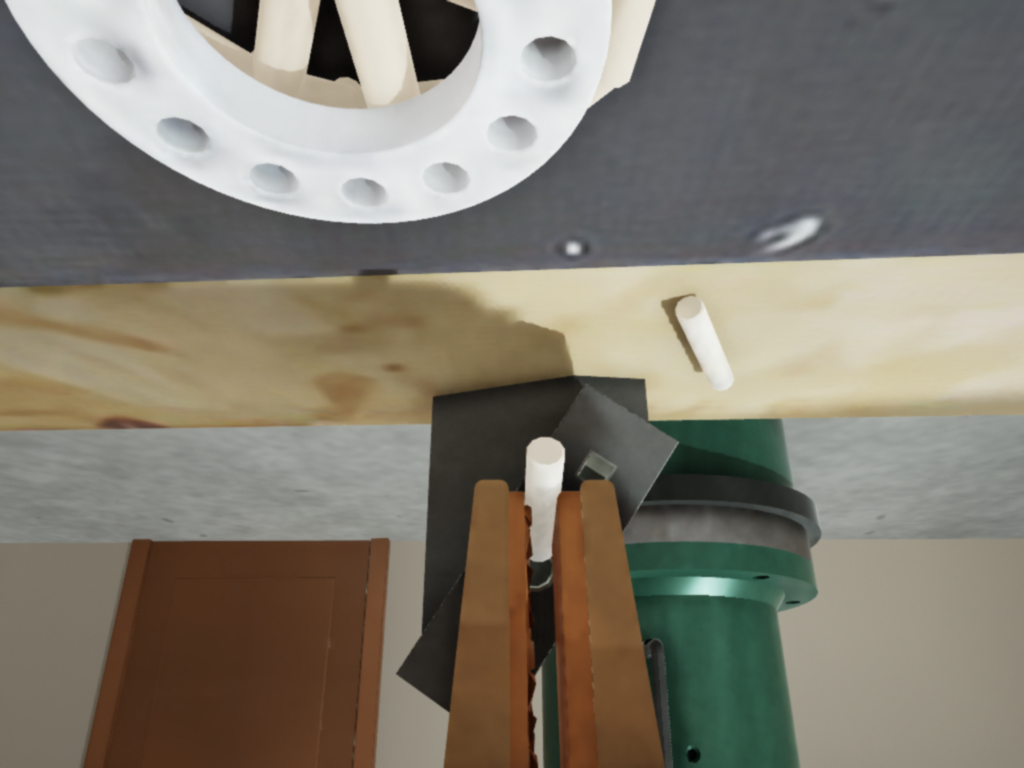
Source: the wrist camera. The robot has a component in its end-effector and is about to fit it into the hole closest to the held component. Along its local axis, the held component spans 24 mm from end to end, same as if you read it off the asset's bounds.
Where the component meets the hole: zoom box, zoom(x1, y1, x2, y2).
zoom(370, 390, 650, 670)
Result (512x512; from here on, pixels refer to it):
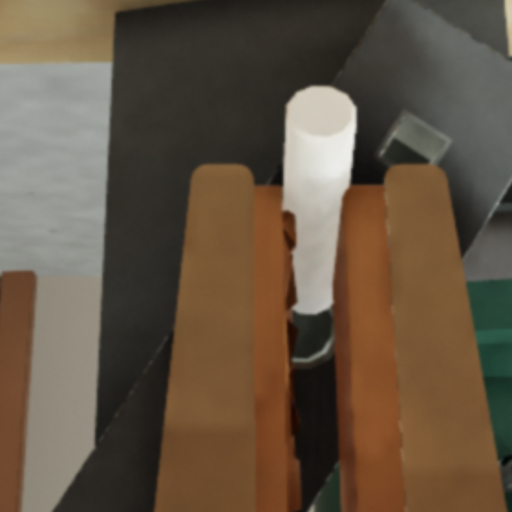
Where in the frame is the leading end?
(308, 289)
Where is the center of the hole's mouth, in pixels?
(301, 324)
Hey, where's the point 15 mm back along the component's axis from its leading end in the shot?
(316, 183)
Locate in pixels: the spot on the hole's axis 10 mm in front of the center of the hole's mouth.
(301, 324)
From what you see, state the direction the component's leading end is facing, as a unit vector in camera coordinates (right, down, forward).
[-0.01, 0.66, 0.75]
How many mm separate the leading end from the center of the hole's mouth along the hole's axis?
Unclear from nearly end-on: about 0 to 11 mm. A side view would settle it.
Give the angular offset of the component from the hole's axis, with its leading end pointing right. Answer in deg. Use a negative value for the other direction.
-2
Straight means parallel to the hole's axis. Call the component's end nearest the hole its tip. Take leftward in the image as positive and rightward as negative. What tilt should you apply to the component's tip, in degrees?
-2°
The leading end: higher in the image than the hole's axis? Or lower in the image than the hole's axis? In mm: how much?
2.7 mm higher
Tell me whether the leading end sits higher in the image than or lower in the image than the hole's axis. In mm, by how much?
2.7 mm higher
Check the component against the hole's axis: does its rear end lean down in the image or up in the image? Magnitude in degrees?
28° up
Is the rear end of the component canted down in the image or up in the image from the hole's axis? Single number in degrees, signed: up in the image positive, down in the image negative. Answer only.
+28
